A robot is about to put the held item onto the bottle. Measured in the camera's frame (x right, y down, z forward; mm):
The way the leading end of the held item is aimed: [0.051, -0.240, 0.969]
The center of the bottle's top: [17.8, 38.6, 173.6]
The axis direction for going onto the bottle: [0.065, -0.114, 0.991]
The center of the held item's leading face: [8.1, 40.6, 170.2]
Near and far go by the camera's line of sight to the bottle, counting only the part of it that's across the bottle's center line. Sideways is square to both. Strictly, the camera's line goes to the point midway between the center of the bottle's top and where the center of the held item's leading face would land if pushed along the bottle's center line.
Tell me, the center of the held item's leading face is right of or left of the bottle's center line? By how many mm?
left, 9.4 mm

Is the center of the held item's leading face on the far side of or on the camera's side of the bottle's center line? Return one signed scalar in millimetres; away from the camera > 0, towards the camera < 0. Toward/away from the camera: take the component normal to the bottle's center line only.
1.3

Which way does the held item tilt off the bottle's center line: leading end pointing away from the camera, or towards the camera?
towards

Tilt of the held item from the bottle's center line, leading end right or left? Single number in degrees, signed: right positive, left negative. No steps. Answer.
-1
